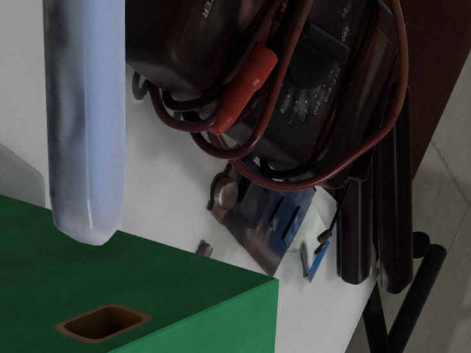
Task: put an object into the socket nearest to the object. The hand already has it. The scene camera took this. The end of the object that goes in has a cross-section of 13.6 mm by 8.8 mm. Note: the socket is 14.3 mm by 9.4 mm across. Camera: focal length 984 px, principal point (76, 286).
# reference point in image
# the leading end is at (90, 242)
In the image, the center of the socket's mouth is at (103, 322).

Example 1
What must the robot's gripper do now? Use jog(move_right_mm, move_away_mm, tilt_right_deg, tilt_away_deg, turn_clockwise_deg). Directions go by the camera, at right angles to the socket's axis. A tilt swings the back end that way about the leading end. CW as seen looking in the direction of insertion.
jog(2.2, 0.6, 1, 0, 9)
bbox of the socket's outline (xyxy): [64, 307, 142, 339]
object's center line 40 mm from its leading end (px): (85, 11)
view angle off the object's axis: 71 degrees
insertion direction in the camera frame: [0.01, 0.93, 0.37]
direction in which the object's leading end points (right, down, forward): [0.03, 0.93, 0.36]
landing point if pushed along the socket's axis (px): (91, 323)
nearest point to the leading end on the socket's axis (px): (103, 241)
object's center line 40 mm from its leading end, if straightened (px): (88, 11)
